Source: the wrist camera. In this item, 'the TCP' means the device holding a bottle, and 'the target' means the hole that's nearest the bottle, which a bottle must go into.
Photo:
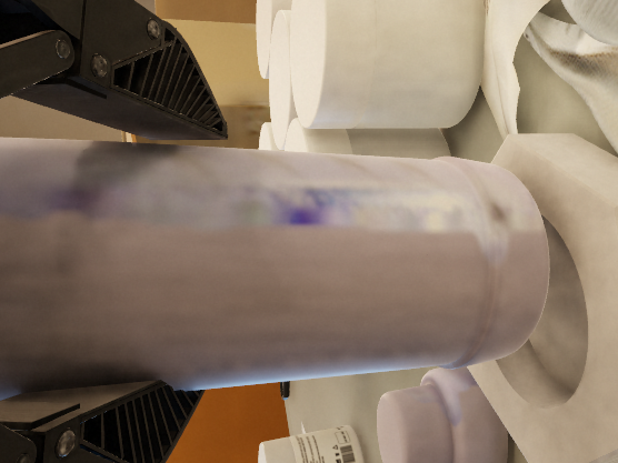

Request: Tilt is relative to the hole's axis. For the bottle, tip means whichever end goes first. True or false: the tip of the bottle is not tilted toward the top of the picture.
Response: True

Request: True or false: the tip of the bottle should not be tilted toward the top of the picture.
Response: False

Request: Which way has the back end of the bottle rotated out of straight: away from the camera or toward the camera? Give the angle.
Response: Toward the camera, 6°

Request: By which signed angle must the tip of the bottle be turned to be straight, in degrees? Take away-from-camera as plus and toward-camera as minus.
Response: -6°

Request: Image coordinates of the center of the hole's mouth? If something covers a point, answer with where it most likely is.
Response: [524, 303]

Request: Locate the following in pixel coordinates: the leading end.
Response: [494, 258]

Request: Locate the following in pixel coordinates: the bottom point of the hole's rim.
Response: [540, 408]

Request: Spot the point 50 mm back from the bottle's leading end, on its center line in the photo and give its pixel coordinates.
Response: [375, 260]

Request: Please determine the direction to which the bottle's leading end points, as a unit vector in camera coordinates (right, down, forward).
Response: [0.89, 0.07, 0.45]

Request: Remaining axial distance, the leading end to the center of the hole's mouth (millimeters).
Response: 11.1 mm

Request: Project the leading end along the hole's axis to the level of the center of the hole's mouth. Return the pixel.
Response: [519, 255]
